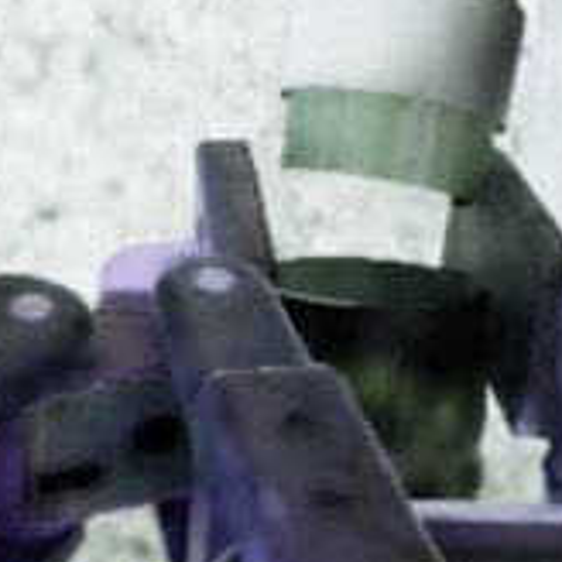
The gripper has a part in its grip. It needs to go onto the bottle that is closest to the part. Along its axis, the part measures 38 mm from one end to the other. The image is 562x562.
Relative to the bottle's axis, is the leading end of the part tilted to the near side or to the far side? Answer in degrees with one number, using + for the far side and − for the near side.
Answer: -13
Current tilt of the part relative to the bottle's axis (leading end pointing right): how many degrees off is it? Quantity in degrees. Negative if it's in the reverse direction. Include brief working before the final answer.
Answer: Leading end at (364, 279)
10 mm back along its center line: (362, 359)
If it were straight, that would be at (352, 360)
The difference has a component of 9.7 px right
At about 8.17 px/mm, that's 9.7 / 8.17 = 1.2 mm
Its rear end leans asin(1.2 / 10) = 7° that way, so its leading end points left
So: -7
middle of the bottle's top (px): (379, 190)
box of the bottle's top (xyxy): [277, 169, 485, 210]
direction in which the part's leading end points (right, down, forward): [0.04, -1.00, 0.03]
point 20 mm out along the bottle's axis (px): (356, 344)
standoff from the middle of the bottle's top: 11.8 mm
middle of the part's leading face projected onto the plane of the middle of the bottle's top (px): (378, 186)
